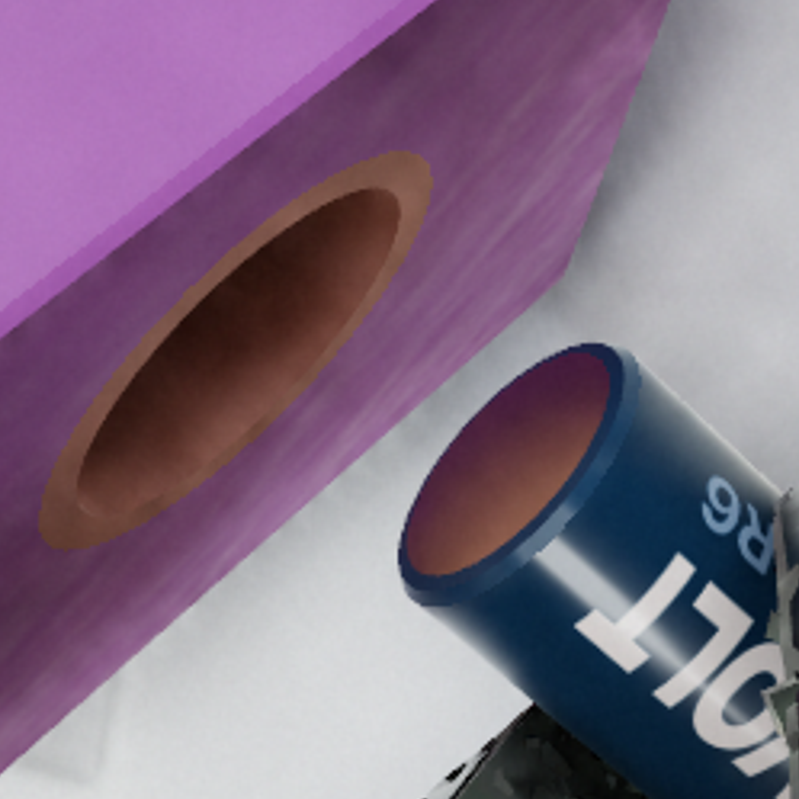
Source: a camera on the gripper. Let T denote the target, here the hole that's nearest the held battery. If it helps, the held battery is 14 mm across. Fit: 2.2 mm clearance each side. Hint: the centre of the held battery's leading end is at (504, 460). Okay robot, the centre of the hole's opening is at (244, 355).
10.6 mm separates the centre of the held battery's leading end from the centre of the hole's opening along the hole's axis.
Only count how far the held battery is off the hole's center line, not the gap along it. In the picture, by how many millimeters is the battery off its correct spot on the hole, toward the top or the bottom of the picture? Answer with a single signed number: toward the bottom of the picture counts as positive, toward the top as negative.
-4 mm
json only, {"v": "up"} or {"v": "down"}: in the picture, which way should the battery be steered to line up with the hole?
{"v": "down"}
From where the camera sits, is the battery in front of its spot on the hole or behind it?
behind
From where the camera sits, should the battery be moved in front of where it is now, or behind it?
in front
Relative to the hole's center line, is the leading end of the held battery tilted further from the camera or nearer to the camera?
nearer
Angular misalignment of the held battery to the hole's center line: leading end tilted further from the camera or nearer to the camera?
nearer
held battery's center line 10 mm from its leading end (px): (661, 599)
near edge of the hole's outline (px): (190, 311)
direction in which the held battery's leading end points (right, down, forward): [-0.70, -0.63, -0.34]
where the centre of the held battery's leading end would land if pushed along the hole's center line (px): (329, 294)
